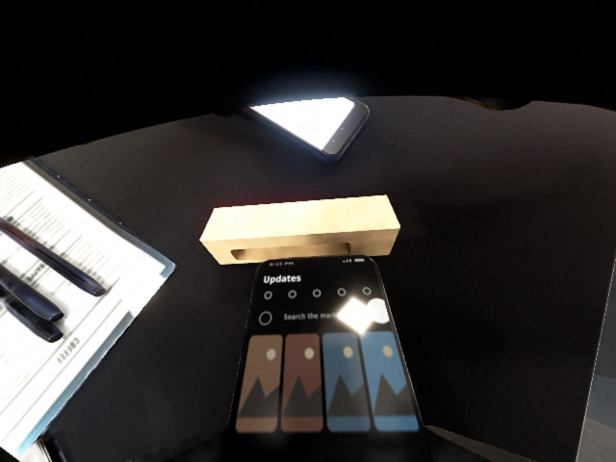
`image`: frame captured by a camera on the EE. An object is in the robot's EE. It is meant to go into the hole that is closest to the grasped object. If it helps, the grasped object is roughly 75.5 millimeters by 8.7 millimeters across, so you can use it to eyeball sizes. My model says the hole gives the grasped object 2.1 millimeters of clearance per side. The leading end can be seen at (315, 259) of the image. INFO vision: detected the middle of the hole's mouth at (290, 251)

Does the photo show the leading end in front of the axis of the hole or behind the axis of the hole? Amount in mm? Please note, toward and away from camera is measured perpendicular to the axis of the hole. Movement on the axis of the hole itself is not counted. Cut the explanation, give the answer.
Behind, 0.9 mm
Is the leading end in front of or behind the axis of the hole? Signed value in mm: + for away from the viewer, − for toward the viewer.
0.9
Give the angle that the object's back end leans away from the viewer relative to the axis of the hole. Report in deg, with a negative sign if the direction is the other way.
0
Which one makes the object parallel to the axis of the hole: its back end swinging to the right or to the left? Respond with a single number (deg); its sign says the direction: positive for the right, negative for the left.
0
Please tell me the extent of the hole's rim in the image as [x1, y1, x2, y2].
[228, 242, 351, 260]
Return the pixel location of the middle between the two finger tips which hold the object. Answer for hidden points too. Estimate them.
(320, 446)
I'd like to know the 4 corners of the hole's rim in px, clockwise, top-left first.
(228, 249), (351, 242), (350, 253), (236, 260)
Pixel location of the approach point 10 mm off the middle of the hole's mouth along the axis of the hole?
(289, 265)
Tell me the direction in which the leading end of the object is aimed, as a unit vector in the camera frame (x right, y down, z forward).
[-0.01, -0.76, 0.65]
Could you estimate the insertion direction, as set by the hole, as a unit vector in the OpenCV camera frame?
[-0.01, -0.76, 0.66]
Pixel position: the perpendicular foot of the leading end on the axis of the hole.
(290, 258)
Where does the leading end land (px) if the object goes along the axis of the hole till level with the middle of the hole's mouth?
(315, 252)
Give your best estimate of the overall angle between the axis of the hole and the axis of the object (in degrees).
1 degree
